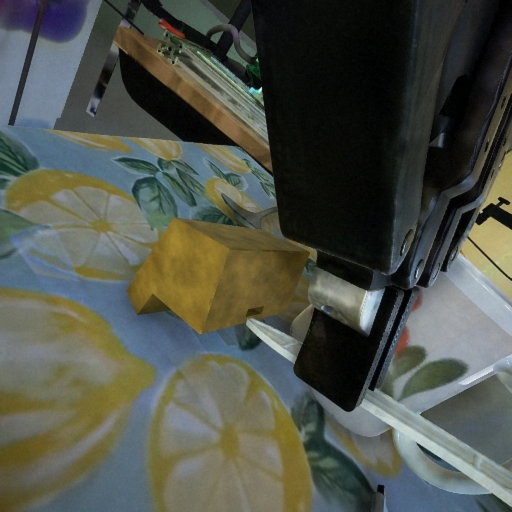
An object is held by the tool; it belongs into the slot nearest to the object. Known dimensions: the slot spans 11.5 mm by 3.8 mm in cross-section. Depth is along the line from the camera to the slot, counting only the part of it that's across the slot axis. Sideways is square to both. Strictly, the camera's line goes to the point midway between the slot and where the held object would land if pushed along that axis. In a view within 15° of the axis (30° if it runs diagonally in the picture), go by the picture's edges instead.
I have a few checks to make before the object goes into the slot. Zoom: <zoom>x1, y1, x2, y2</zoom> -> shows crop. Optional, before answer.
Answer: <zoom>220, 270, 330, 380</zoom>
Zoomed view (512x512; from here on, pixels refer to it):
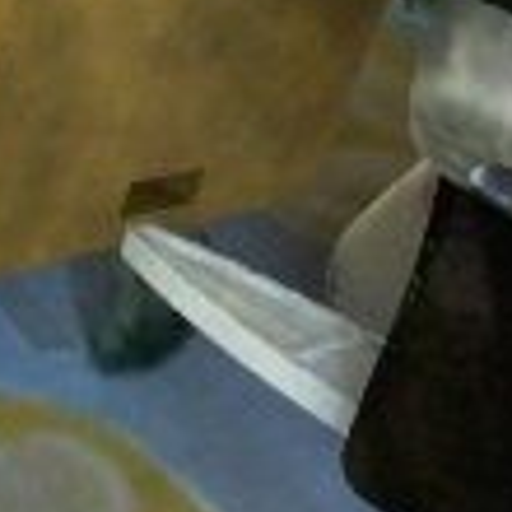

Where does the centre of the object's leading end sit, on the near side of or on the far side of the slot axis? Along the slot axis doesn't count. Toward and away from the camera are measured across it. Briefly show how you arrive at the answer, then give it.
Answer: Leading end at (130, 235), slot at (163, 192)
Gap along the axis ≈ 0.6 mm
Pushed straight in, it lands at (125, 231)
Its miss has a component of 9.7 px to the near side
Scale that way ≈ 5.29 px/mm
Offset = 9.7 / 5.29 = 1.8 mm
Answer: Near side

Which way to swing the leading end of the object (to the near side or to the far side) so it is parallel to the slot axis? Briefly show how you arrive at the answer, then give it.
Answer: If it were straight, the object would be seen about 62° from end-on
It's seen about 55° from end-on
Its rear end leans 62 - 55 = 7° to the near side, so its leading end points to the far side
Answer: Near side

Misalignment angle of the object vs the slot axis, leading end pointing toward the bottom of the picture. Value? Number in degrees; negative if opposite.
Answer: 3

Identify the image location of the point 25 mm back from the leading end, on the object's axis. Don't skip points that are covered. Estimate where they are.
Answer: (350, 375)

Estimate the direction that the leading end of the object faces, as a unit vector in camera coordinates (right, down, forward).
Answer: [-0.71, -0.30, 0.64]

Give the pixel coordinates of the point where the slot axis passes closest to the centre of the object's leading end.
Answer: (168, 196)

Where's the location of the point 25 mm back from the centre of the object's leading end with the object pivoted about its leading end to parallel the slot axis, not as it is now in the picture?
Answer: (354, 397)
